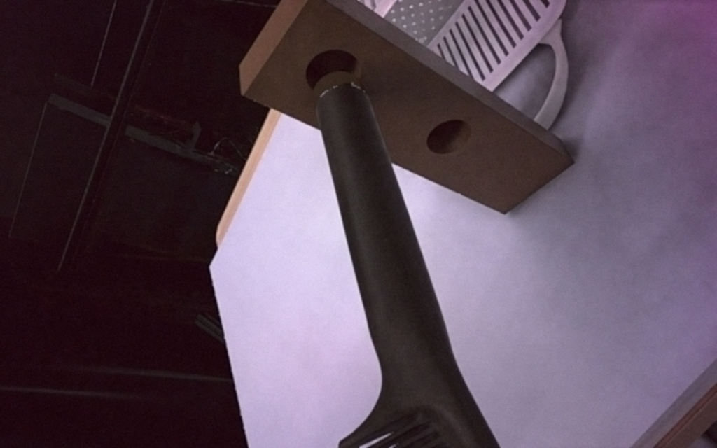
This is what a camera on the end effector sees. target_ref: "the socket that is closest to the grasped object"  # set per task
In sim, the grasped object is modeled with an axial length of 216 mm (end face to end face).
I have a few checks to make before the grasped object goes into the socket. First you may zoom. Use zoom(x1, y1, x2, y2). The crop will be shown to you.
zoom(200, 10, 470, 280)
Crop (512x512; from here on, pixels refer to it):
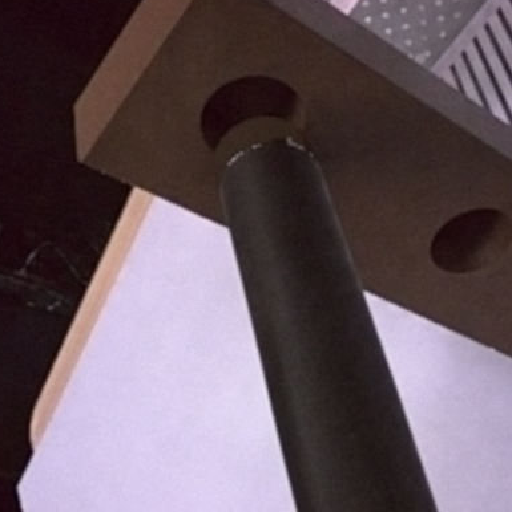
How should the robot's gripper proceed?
Shift the grasped object 1.8 mm toward the viewer. Then push it straight in.
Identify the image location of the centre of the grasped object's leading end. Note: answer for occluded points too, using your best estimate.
(262, 154)
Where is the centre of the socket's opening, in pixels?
(253, 121)
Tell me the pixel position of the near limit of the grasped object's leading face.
(251, 114)
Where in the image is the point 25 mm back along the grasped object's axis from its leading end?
(285, 245)
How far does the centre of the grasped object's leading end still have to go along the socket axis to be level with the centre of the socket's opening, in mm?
8.0 mm
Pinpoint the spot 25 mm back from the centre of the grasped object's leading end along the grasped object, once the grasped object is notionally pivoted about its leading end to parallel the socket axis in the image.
(284, 244)
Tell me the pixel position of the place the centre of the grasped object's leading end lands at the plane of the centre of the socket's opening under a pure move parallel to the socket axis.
(255, 129)
